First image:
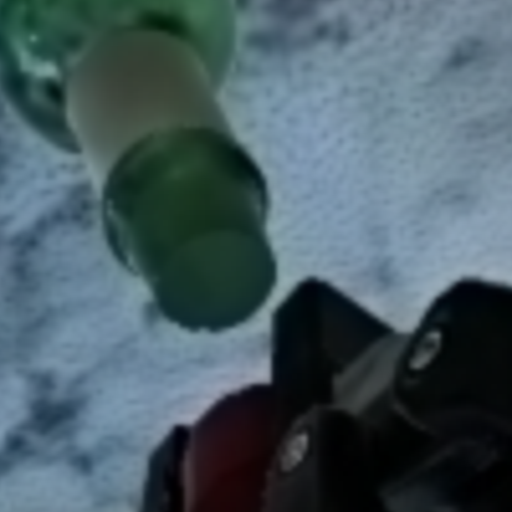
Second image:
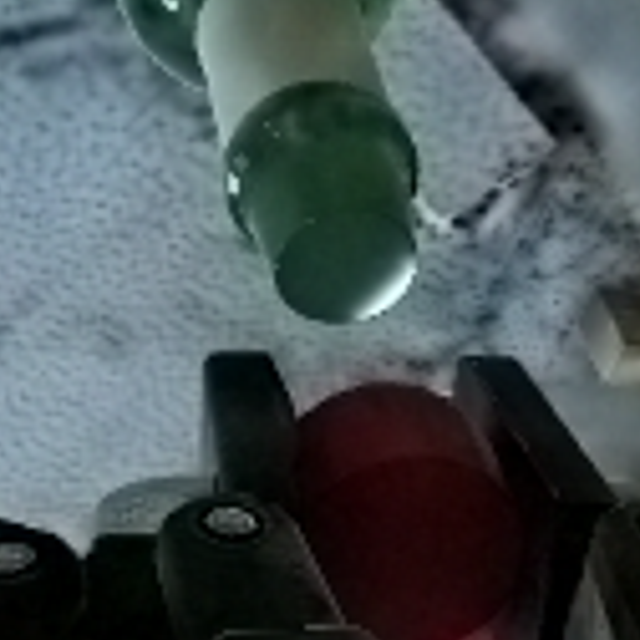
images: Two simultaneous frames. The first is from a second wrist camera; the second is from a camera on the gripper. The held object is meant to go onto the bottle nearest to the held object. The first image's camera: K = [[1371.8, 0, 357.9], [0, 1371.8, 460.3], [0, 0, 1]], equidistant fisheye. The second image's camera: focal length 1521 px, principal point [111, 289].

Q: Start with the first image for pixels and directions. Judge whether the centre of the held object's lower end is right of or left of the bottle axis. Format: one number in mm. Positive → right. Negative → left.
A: -1
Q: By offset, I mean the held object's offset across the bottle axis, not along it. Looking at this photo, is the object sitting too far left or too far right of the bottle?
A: It's sitting too far left.
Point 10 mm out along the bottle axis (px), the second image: [360, 321]
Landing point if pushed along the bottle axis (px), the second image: [327, 275]
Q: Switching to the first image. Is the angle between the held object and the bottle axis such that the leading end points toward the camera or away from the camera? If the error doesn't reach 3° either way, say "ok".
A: Away
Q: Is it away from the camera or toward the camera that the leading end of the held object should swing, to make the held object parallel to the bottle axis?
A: Toward
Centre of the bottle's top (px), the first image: [216, 282]
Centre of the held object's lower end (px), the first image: [279, 458]
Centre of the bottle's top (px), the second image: [345, 268]
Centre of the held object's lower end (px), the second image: [379, 478]
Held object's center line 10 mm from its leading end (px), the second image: [395, 533]
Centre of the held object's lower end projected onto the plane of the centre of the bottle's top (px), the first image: [213, 296]
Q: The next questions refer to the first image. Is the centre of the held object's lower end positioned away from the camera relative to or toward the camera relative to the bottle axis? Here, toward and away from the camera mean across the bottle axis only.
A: Away
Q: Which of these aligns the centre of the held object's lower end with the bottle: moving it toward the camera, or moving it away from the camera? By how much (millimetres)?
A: Toward, 2 mm
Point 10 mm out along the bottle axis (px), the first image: [233, 324]
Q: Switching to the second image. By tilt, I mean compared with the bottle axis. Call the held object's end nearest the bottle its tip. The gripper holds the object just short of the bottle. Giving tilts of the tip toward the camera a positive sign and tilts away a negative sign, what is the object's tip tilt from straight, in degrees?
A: -13°
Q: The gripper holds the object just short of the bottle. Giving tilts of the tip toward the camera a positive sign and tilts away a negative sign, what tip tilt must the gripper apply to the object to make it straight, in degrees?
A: +13°
